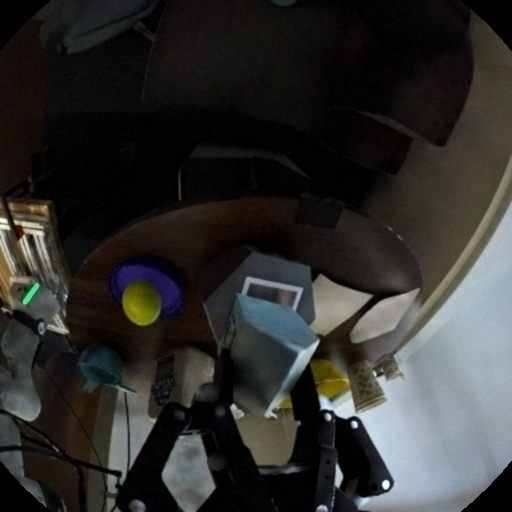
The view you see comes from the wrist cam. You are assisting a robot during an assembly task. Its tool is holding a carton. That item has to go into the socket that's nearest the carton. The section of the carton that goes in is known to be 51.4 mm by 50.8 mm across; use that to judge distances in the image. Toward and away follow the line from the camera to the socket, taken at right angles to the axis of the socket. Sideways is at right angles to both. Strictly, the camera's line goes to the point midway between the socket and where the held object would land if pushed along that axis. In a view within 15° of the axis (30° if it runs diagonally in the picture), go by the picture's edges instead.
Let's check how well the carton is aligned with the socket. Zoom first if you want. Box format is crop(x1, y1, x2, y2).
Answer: crop(160, 220, 360, 420)
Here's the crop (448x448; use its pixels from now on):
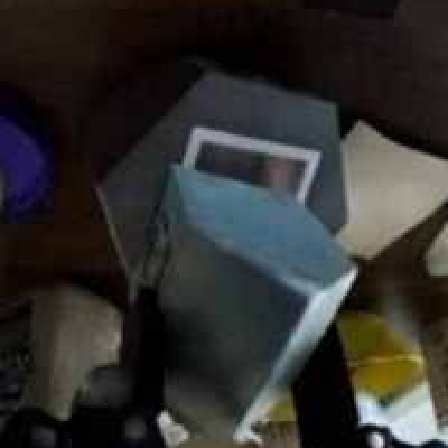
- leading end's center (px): [213, 241]
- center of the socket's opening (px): [239, 209]
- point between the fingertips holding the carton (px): [230, 313]
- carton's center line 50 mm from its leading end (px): [242, 320]
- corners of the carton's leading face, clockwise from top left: [170, 160], [298, 196], [249, 308], [128, 282]
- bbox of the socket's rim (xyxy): [165, 140, 308, 266]
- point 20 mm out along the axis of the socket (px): [259, 230]
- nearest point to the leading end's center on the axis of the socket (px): [261, 231]
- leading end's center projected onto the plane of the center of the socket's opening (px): [194, 217]

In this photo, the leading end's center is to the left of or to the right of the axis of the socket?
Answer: left

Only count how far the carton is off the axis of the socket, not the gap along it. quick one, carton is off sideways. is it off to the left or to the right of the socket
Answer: to the left

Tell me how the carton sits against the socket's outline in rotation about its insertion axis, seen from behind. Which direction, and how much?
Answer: Clockwise, 3 degrees

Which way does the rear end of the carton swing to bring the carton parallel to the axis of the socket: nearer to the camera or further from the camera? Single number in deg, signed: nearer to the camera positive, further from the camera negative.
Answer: -8

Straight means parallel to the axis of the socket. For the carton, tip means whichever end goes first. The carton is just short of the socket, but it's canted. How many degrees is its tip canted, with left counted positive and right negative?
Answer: -7°

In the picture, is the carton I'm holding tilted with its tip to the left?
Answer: No
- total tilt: 11°
